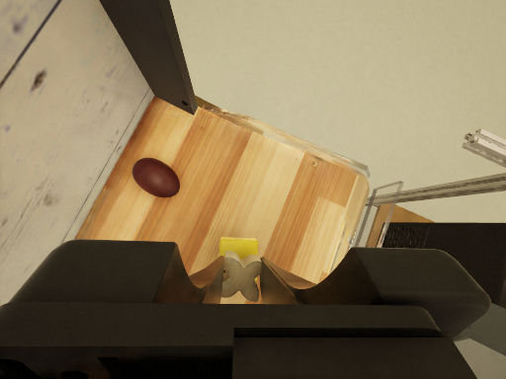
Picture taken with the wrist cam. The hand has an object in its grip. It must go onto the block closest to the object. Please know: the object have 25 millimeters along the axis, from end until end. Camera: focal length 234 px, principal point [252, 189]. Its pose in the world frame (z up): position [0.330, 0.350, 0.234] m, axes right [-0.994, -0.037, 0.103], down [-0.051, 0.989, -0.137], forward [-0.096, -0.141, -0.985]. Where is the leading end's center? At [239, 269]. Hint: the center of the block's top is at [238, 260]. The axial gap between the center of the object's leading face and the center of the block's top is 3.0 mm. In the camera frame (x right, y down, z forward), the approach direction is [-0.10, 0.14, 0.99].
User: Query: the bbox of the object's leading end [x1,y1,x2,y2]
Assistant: [219, 250, 259, 289]
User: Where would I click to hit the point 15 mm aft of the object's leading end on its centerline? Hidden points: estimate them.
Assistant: [240, 275]
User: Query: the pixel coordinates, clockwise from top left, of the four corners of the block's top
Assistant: [220, 239], [258, 240], [257, 282], [217, 281]
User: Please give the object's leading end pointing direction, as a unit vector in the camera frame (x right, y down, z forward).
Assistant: [-0.09, 0.12, 0.99]
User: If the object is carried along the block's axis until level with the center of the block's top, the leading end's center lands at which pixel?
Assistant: [239, 269]
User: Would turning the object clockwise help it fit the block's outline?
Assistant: No.
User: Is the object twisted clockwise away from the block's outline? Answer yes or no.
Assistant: Yes
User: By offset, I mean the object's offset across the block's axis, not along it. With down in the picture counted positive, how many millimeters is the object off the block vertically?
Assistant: 5.9 mm
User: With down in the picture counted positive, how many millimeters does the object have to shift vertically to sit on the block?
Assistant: -5.9 mm
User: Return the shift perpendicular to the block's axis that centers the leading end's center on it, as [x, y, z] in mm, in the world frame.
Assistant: [1.2, -5.8, 0.0]
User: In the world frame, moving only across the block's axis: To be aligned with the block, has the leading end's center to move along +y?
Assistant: no
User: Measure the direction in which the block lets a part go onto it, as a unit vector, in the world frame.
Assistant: [0.00, 0.00, -1.00]
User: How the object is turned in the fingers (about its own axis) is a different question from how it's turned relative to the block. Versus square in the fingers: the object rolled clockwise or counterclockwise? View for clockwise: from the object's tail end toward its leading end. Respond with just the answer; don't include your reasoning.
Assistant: clockwise
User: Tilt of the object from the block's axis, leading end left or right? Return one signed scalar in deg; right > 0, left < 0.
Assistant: 1
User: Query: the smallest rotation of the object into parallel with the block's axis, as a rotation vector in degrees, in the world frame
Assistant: [1, -1, 0]
